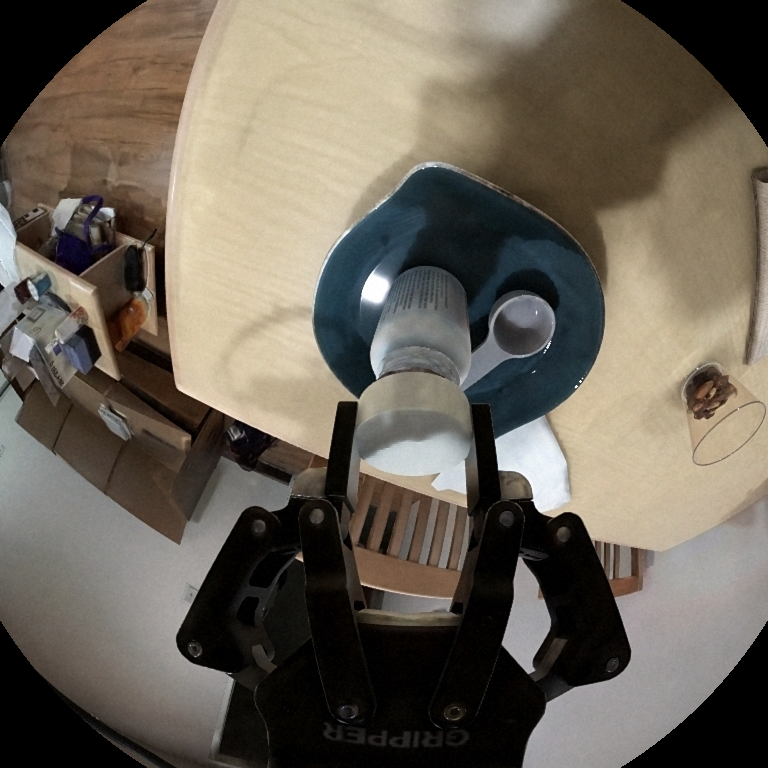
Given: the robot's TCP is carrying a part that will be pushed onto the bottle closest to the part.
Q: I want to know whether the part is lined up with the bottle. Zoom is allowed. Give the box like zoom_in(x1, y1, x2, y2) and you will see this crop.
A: zoom_in(310, 320, 510, 520)
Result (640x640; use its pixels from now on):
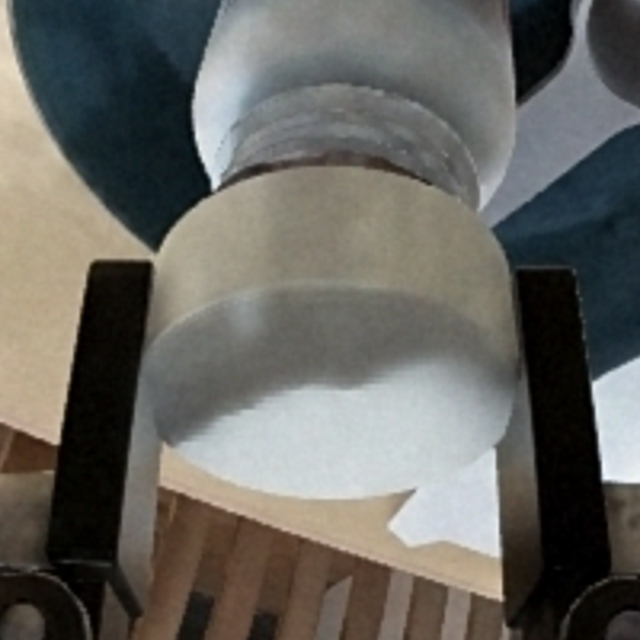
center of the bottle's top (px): (338, 252)
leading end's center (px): (331, 296)
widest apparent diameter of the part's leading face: 355 px
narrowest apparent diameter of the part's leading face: 233 px
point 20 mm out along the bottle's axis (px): (322, 371)
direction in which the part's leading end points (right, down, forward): [0.07, -0.70, 0.71]
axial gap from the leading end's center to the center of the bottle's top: 12.7 mm
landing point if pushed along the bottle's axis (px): (341, 222)

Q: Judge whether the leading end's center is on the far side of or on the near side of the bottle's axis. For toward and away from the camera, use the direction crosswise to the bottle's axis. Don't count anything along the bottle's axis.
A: near side

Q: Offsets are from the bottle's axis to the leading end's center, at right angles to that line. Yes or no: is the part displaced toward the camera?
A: Yes

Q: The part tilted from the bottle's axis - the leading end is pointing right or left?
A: left

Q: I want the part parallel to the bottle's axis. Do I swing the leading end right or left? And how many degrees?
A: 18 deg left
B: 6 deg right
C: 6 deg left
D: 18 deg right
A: B
